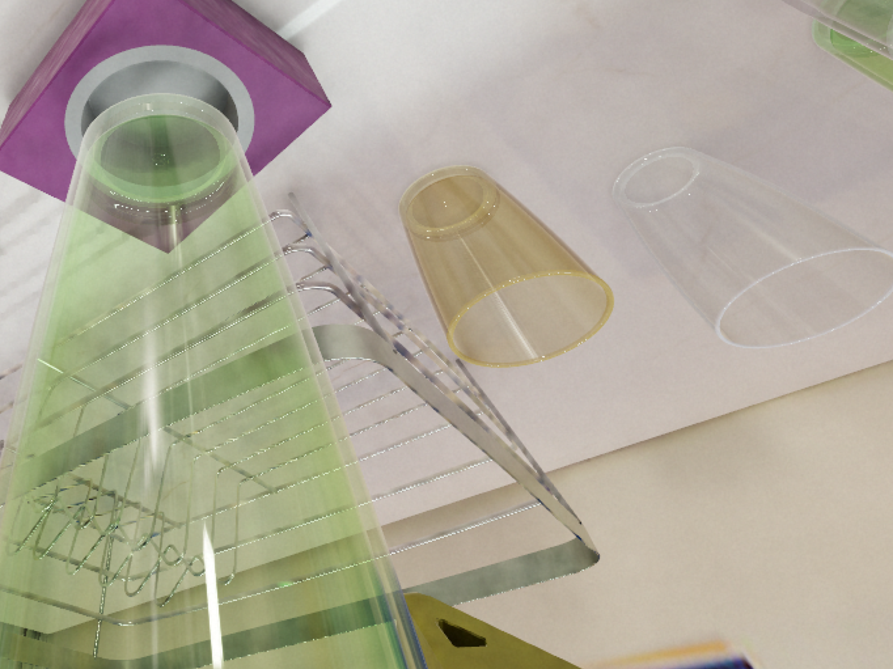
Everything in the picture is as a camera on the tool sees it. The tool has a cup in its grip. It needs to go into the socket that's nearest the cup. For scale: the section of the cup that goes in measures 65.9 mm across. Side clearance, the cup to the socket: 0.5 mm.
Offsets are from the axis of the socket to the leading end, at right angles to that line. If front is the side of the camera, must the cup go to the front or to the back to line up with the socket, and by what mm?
To the back, 6.1 mm.
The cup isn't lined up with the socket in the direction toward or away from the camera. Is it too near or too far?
Too near
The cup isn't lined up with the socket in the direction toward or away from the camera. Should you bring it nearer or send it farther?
Farther
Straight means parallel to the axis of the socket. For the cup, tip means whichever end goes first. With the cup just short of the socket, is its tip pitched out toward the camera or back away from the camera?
Out toward the camera
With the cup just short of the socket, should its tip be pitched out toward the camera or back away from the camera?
Back away from the camera
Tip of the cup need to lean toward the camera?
No
